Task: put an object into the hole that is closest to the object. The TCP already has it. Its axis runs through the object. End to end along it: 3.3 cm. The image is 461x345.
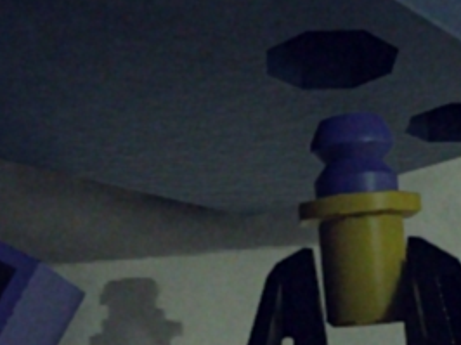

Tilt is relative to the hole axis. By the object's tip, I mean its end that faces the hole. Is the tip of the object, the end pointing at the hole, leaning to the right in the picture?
No
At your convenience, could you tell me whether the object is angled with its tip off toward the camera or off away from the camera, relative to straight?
Toward
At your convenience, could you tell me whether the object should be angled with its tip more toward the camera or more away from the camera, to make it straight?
Away
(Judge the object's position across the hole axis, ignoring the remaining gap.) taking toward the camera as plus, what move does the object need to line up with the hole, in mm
+6 mm
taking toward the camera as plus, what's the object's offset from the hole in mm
-6 mm
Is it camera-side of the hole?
No.
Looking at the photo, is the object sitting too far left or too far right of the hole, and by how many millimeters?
Too far right, 3 mm
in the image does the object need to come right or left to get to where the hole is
left
